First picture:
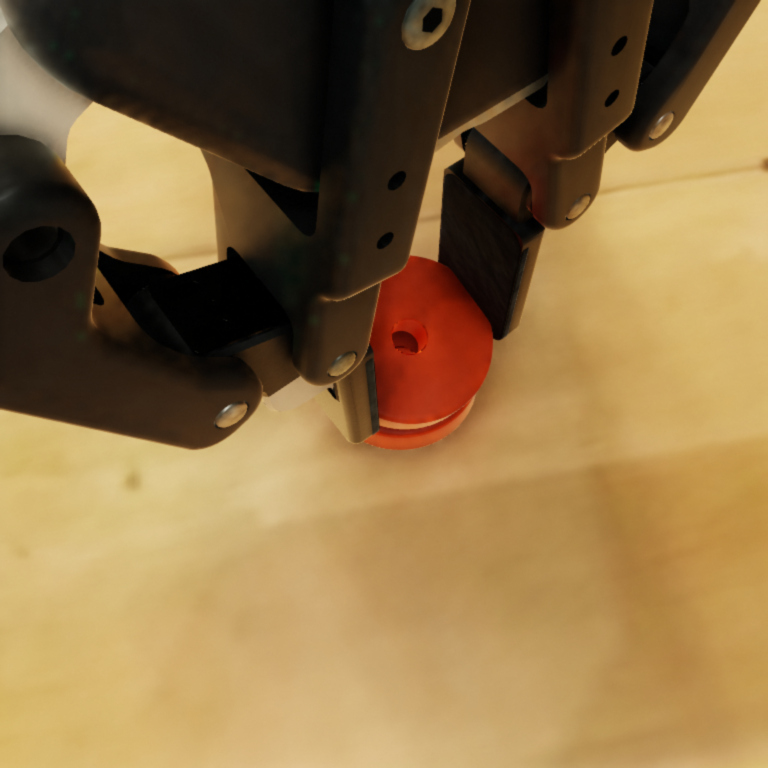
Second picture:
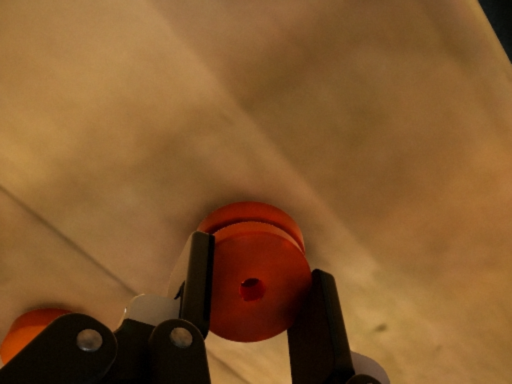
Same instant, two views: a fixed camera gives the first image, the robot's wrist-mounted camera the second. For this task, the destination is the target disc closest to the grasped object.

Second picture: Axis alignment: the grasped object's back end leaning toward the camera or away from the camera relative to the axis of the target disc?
Toward
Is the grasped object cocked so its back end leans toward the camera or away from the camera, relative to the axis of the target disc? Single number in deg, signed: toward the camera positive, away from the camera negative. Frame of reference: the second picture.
15
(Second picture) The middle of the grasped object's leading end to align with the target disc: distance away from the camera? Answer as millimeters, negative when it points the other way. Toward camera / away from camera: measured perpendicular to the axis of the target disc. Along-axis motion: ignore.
0.2
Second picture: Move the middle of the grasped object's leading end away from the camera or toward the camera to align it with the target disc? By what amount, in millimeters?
Away, 0.2 mm
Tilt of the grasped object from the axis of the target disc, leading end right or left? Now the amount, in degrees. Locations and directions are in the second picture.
Left, 8°
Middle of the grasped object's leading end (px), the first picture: (401, 347)
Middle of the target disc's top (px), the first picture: (400, 361)
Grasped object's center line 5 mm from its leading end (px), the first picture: (405, 341)
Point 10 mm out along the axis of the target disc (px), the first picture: (400, 339)
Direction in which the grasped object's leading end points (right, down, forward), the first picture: [-0.16, 0.21, 0.97]
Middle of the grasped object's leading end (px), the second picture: (248, 275)
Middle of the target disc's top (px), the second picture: (248, 263)
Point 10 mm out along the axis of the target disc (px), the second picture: (248, 284)
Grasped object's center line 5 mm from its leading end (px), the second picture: (250, 283)
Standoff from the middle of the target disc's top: 6.4 mm
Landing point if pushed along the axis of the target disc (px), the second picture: (248, 262)
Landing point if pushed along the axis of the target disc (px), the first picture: (401, 361)
